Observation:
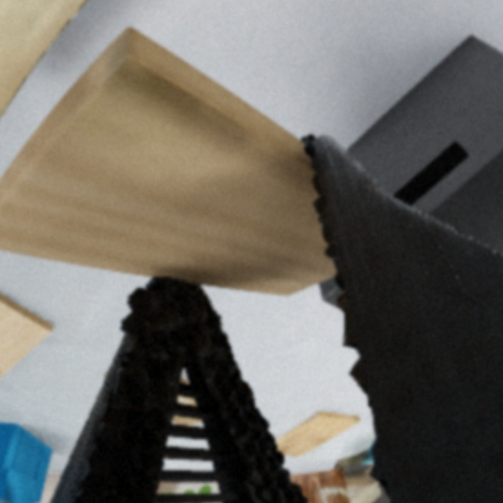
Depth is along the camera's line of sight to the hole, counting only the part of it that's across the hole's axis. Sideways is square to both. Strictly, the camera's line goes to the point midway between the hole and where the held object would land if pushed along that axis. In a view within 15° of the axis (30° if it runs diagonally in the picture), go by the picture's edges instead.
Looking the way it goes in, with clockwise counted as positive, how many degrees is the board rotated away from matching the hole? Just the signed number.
+11
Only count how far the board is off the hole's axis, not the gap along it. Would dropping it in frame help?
No
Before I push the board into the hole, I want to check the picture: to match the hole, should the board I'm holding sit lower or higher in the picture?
higher
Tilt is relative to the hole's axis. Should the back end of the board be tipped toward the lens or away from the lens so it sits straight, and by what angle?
Away from the lens, 26°
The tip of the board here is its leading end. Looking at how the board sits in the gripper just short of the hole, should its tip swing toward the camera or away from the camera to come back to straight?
Its tip should swing 26° toward the camera.
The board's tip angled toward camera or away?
away
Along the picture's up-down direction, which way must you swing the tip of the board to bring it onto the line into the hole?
Downward
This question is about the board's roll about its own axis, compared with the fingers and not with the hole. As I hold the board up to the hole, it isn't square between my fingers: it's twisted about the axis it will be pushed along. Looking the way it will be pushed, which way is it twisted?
Clockwise
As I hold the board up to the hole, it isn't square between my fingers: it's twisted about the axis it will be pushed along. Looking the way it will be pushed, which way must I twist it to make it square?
Counterclockwise
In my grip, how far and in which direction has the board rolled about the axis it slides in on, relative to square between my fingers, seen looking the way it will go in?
11° clockwise
